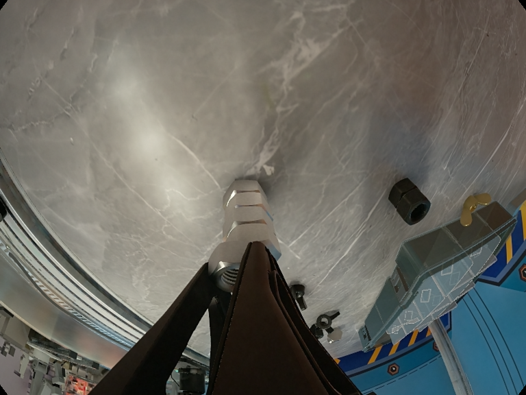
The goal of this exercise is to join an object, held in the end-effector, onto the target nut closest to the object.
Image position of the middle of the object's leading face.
x=238, y=257

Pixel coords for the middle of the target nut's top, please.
x=253, y=259

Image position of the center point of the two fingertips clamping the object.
x=238, y=262

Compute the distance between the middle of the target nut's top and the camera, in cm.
10.2 cm

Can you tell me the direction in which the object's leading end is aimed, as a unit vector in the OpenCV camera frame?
[-0.12, -0.59, 0.80]

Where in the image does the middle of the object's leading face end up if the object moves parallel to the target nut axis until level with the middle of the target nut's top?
x=237, y=255

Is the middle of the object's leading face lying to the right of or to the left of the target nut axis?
Left

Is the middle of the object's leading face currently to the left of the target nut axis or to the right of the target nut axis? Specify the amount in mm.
Left, 6.6 mm

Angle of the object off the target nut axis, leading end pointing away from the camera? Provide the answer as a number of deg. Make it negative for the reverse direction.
-1

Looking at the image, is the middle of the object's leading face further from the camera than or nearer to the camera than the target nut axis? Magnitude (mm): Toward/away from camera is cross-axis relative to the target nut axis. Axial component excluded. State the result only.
Nearer, 4.1 mm

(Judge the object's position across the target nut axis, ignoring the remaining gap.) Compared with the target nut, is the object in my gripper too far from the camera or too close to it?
It's too close to the camera.
